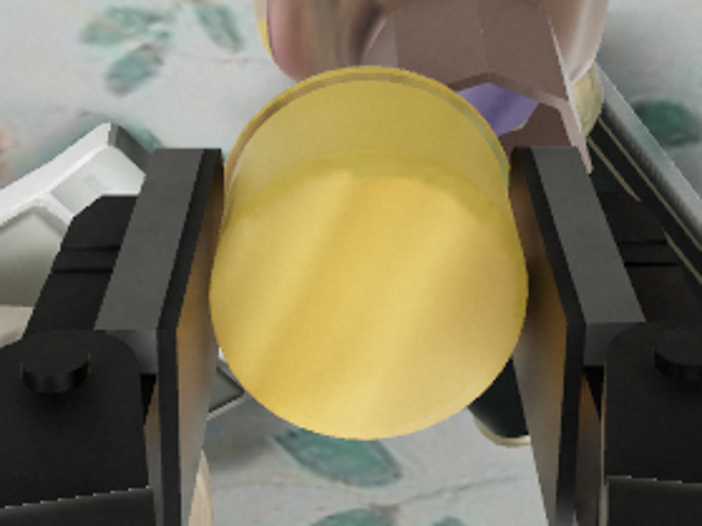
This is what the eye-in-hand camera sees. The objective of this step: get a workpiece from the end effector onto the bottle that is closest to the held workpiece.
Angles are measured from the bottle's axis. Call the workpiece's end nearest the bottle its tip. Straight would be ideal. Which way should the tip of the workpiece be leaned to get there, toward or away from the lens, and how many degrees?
Toward the lens, 15°
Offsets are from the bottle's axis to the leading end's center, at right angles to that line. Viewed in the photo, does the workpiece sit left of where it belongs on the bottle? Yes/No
Yes
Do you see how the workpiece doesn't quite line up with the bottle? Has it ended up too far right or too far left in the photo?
It's ended up too far left.
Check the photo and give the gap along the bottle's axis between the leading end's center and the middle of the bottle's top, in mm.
5.6 mm
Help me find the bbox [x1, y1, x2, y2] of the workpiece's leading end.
[217, 64, 513, 337]
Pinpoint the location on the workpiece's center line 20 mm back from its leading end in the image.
(369, 294)
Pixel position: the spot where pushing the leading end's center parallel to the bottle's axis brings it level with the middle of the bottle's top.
(365, 171)
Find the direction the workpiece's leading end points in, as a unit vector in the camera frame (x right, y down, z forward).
[-0.08, -0.24, 0.97]
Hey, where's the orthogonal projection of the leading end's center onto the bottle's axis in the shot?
(483, 200)
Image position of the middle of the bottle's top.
(478, 168)
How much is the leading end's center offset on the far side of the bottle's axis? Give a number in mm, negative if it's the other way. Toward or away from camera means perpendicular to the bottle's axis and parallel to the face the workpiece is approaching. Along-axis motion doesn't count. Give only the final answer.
-1.3
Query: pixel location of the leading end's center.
(367, 204)
